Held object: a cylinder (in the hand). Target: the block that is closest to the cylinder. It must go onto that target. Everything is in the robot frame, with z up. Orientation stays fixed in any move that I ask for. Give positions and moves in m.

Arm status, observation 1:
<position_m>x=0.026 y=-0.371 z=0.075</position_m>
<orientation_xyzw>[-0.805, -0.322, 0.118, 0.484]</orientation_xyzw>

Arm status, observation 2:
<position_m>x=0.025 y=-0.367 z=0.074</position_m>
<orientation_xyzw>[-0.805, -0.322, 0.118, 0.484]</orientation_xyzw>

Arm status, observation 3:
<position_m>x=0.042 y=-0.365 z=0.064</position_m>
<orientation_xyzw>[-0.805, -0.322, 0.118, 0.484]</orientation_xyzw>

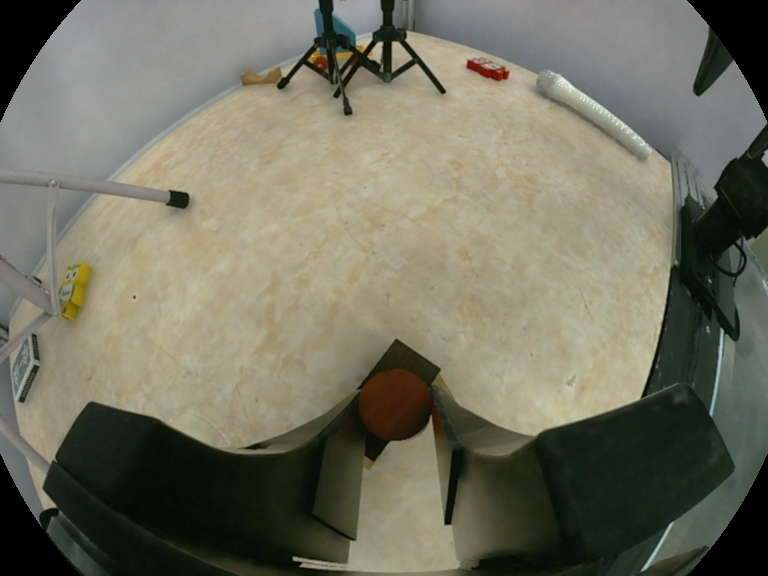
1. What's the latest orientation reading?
[-0.805, -0.322, 0.118, 0.484]
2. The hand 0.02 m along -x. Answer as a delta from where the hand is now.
x=-0.020 y=0.000 z=0.000
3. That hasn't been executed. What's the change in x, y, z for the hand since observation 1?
x=0.016 y=0.006 z=-0.011
